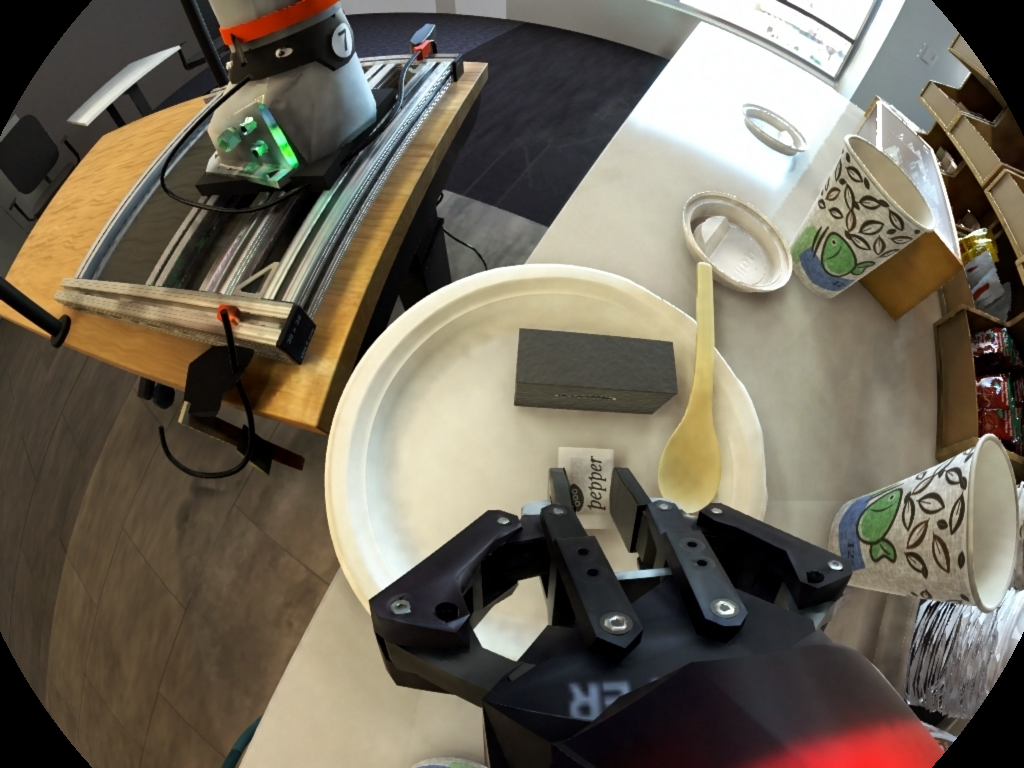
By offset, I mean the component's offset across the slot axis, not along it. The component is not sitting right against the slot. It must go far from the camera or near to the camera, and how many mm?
Near to the camera, by 6 mm.
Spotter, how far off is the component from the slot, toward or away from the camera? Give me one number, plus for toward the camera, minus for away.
-6 mm
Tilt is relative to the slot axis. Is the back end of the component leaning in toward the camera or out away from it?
toward
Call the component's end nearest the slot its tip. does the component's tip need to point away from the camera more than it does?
no
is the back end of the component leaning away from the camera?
no
